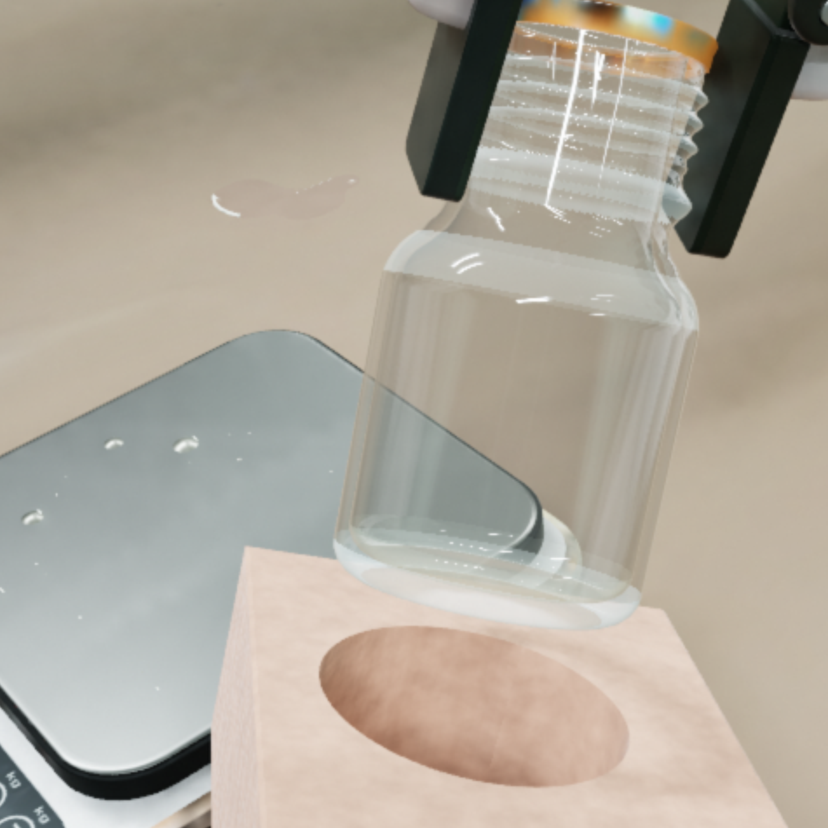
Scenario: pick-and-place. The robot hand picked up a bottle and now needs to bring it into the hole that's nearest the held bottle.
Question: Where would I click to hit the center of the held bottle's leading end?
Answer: (480, 596)

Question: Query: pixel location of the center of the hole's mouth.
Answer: (475, 700)

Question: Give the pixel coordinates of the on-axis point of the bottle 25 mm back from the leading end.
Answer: (508, 459)

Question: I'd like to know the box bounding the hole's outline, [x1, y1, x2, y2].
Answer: [319, 625, 629, 787]

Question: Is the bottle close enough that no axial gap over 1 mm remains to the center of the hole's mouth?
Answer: No

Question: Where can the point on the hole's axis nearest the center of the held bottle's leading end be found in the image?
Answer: (496, 620)

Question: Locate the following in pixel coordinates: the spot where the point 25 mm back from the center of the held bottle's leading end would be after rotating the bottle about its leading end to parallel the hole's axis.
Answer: (514, 467)

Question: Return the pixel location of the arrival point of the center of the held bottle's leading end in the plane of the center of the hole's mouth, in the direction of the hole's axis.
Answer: (460, 675)

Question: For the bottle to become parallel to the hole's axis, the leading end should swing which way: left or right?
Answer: Left

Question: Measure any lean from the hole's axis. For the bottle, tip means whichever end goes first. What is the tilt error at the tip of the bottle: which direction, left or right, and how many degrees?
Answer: Right, 3°

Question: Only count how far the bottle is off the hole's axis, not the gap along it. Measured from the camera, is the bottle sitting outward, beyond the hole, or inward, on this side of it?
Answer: Outward

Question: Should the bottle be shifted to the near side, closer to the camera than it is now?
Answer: Yes

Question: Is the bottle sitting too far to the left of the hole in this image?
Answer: Yes

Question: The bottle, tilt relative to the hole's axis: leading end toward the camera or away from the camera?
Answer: Toward

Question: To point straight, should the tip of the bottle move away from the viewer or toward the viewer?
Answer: away
